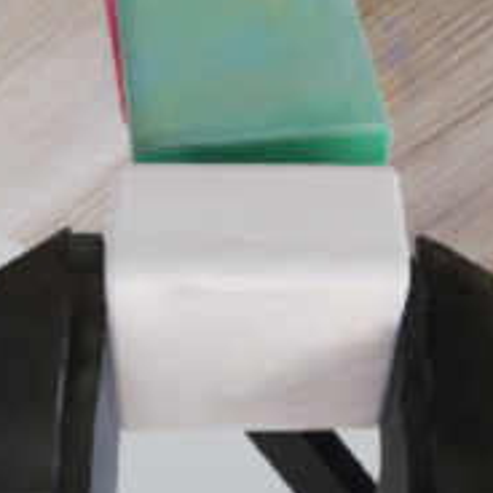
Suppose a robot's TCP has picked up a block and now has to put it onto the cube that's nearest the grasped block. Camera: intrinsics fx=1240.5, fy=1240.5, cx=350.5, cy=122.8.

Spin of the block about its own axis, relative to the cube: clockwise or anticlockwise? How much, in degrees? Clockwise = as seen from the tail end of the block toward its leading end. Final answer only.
1° clockwise
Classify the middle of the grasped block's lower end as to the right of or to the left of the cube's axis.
left
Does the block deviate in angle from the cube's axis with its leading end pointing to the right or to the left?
right
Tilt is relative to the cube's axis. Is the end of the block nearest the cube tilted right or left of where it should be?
right
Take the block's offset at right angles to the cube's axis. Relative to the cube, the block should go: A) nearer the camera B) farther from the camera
B
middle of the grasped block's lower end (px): [251, 245]
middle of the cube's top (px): [264, 221]
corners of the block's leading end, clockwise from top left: [111, 155], [397, 157], [368, 320], [125, 321]
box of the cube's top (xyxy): [131, 127, 396, 305]
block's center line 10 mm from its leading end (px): [252, 321]
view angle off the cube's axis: 53°
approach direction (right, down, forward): [-0.18, -0.74, 0.65]
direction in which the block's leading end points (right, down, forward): [-0.06, -0.74, 0.66]
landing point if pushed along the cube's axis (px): [243, 191]
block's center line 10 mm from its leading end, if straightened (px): [263, 320]
